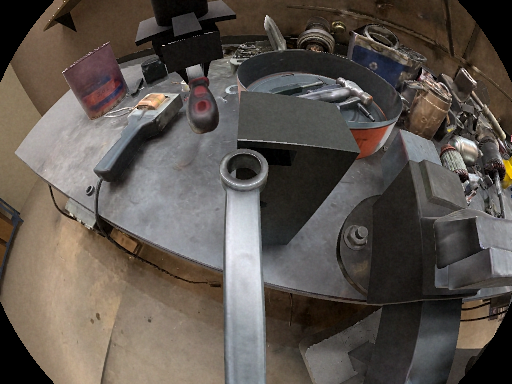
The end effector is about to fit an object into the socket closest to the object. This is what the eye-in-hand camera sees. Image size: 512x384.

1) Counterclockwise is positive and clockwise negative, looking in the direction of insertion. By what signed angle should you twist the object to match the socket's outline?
-3°
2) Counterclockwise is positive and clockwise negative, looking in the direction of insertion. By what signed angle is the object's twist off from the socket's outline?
+3°
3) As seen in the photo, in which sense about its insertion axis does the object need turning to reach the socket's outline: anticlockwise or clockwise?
clockwise
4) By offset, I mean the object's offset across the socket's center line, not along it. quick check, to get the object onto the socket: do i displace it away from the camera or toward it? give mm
away from the camera, 3.2 mm
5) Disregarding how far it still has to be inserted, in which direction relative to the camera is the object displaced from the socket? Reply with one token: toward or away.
toward
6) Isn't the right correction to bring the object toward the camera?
No
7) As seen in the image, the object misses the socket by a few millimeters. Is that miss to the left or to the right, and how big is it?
To the left, 12.1 mm
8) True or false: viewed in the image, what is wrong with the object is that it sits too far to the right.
False
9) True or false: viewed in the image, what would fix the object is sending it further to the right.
True
